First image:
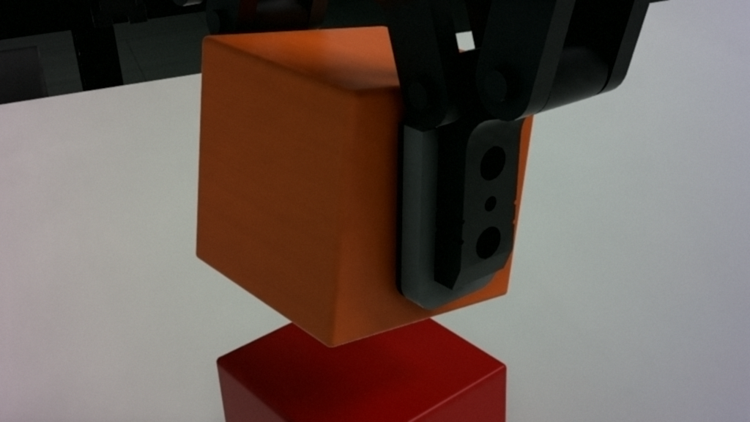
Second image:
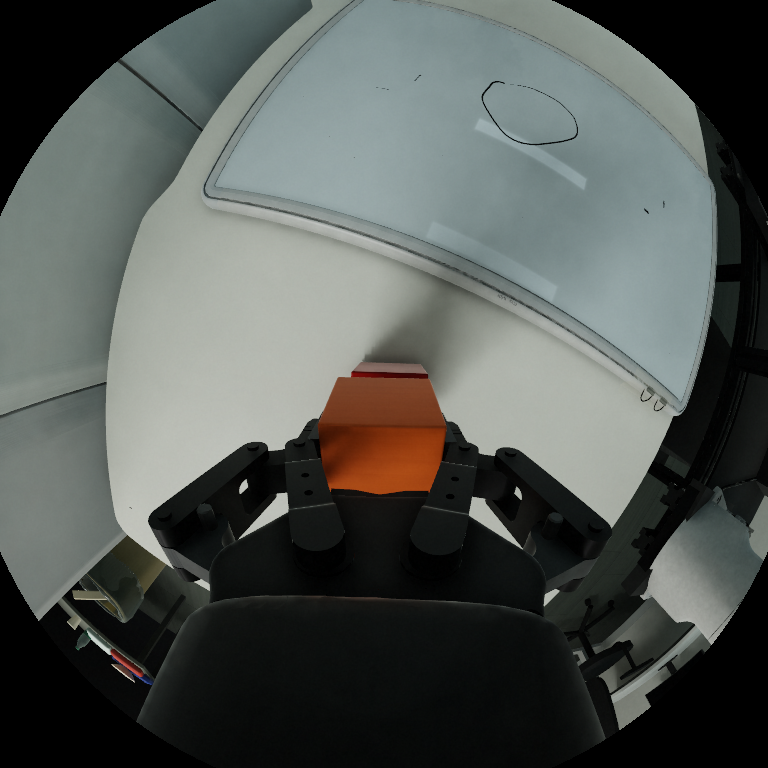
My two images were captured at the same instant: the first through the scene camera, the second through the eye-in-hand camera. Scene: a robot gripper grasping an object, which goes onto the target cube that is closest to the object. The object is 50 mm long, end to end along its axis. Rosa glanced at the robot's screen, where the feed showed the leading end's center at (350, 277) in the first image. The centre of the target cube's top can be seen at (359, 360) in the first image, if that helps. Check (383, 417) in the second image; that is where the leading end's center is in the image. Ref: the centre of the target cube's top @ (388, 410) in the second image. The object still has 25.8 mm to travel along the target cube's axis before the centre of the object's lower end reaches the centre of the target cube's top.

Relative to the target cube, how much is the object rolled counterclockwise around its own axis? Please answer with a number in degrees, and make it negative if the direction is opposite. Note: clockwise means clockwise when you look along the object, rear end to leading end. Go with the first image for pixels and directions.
0
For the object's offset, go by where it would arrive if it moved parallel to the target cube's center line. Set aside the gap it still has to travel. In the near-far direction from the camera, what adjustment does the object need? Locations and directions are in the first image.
Move it farther from the camera.
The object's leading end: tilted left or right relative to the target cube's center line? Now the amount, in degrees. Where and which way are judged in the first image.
8° left
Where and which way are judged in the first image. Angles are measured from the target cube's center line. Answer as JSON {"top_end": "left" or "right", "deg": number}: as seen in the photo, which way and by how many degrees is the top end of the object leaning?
{"top_end": "right", "deg": 8}
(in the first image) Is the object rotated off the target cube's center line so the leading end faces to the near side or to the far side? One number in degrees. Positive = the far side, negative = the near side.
-8
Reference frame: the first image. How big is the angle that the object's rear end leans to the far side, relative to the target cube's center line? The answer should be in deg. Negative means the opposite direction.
8
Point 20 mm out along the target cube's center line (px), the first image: (354, 289)
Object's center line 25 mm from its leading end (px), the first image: (359, 169)
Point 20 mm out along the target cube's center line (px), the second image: (387, 419)
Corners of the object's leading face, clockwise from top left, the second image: (337, 376), (430, 378), (423, 453), (341, 451)
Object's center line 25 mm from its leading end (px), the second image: (382, 442)
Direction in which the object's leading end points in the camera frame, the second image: [0.01, -0.39, 0.92]
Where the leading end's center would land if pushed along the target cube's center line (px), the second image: (384, 405)
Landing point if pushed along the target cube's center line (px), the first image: (356, 370)
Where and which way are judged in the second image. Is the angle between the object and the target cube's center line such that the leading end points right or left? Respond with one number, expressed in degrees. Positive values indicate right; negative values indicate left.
-2
